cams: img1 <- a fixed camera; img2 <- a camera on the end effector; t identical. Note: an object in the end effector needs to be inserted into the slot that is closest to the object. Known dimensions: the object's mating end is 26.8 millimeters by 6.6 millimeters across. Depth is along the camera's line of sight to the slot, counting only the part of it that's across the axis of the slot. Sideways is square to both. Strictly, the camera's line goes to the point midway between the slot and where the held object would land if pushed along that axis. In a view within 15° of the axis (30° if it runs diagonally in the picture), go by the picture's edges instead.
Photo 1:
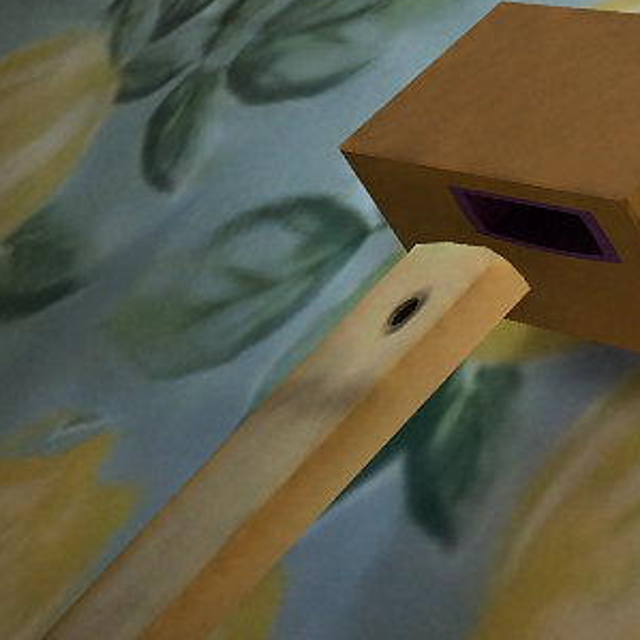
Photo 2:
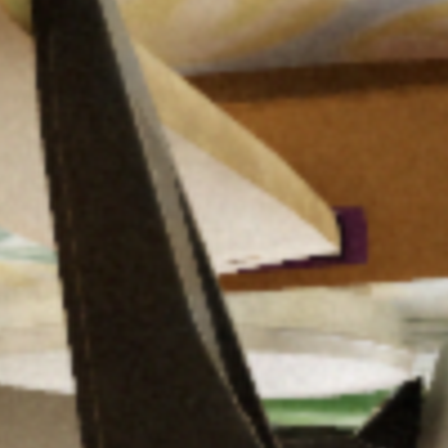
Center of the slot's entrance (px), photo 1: (533, 225)
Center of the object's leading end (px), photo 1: (481, 257)
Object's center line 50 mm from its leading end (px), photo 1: (213, 541)
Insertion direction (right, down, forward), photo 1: [0.67, -0.63, 0.41]
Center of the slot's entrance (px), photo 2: (256, 241)
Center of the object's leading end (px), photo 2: (256, 247)
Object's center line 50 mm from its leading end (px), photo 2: (188, 215)
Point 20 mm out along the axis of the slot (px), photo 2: (228, 242)
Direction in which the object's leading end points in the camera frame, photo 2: [0.27, 0.15, 0.95]
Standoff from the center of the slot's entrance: 7.9 mm
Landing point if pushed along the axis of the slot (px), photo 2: (266, 246)
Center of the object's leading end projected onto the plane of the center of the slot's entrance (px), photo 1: (522, 218)
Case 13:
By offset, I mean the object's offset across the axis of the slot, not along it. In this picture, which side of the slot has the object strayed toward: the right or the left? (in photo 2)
It has strayed toward the right.
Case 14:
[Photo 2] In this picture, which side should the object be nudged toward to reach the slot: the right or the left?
It should be nudged toward the left.
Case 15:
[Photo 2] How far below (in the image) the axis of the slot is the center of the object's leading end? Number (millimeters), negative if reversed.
+0.8
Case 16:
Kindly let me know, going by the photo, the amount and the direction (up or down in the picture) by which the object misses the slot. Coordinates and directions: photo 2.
Down, 0.8 mm
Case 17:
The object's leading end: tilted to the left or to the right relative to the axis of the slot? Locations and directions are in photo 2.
Left
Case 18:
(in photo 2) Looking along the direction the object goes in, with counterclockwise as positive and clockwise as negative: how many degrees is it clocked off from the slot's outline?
8°
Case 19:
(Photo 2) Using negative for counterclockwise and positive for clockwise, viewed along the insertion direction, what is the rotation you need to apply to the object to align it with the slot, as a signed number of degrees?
+8°
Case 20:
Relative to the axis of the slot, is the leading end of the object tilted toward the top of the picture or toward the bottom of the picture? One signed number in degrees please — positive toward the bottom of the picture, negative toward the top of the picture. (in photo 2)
+5
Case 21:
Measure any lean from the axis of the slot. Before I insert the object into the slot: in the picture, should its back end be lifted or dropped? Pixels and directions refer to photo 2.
Dropped
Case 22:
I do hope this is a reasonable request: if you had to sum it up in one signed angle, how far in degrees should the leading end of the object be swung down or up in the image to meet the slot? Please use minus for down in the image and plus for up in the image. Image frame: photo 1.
-3°
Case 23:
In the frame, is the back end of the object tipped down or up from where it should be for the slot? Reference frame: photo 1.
down
